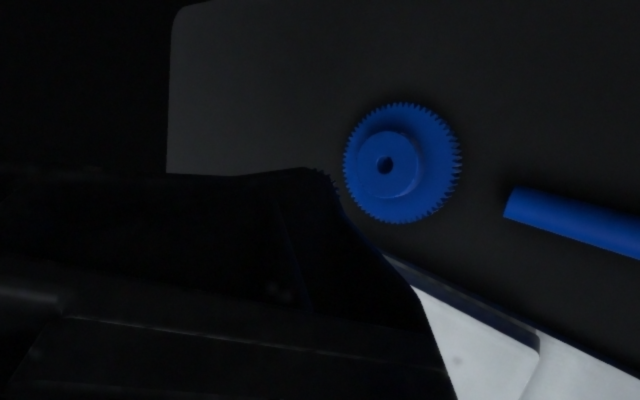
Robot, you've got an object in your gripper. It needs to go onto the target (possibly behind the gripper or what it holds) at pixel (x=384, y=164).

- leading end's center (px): (316, 193)
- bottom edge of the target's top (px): (386, 198)
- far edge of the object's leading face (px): (295, 195)
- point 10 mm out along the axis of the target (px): (375, 164)
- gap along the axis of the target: 38 mm
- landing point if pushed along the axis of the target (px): (361, 188)

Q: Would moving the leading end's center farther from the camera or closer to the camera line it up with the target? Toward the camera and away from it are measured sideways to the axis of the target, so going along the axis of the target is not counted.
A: closer

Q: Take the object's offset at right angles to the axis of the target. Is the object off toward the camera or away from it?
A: away
